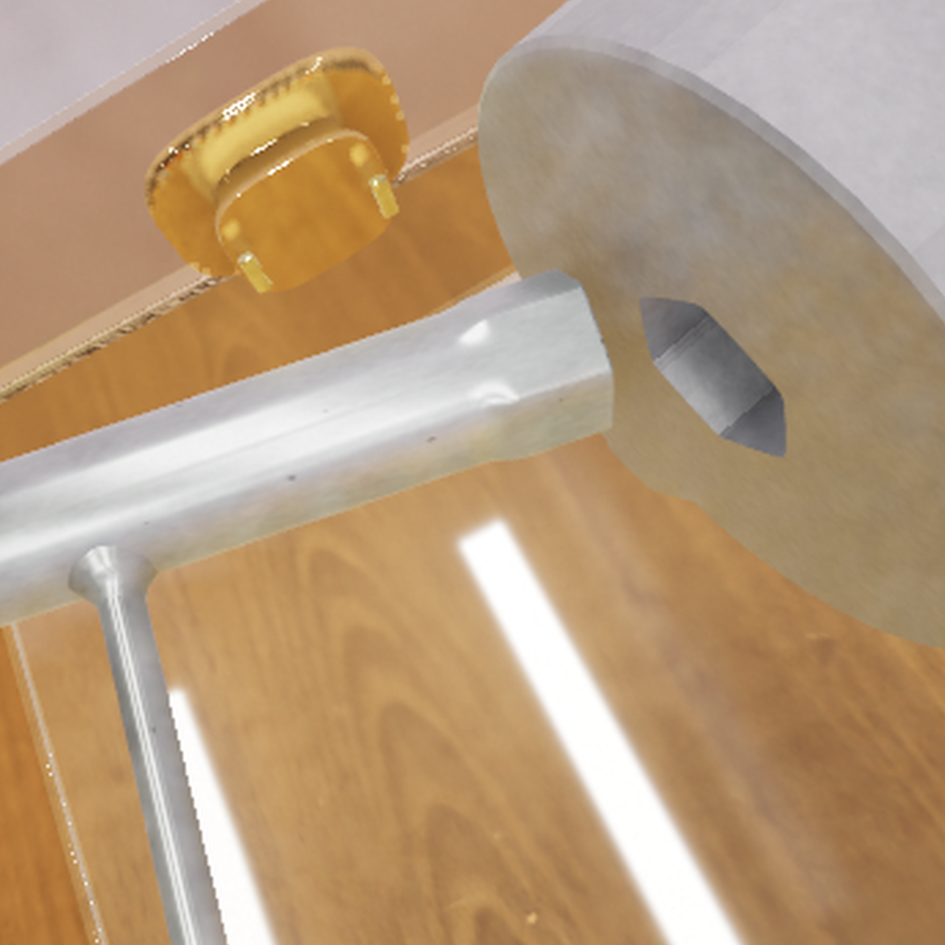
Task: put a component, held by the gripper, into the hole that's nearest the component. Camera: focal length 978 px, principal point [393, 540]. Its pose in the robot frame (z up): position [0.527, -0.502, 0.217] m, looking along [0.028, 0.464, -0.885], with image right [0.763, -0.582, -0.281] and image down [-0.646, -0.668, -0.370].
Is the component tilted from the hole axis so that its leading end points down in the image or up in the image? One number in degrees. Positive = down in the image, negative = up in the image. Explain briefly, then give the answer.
Leading end at [584, 347]
50 mm back along its center line: [103, 511]
If it were straight, that would be at [193, 678]
The difference has a component of 187.6 px up in the image
At about 10.21 px/mm, that's 187.6 / 10.21 = 18.4 mm
Its tail end leans asin(18.4 / 50) = 22° that way, so its leading end points down in the image
Answer: 22

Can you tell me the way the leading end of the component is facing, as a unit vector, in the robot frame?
[0.93, -0.34, -0.14]

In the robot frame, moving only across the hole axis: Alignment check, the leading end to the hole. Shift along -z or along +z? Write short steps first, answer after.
Move down in the image ≈ 10.2 mm, along [0.00, -0.90, -0.44]
Move farther from the camera ≈ 0.3 mm, along [0.00, 0.44, -0.90]
z: 10.2 × -0.44 + 0.3 × -0.9 = -4.8 mm
Answer: -z

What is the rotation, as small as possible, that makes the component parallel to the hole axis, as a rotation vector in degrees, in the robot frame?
[0, -8, 20]

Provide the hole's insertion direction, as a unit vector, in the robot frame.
[1.00, 0.00, 0.00]

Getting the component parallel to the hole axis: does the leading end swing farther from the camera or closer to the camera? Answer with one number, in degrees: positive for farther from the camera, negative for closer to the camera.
1

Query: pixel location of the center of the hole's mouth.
[710, 376]

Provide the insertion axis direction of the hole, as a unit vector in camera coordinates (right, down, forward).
[0.76, -0.65, 0.03]

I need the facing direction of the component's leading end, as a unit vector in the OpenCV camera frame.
[0.95, -0.32, 0.00]

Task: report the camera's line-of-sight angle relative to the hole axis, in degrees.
69

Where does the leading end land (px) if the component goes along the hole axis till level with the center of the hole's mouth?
[643, 297]

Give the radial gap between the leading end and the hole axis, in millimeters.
10.2
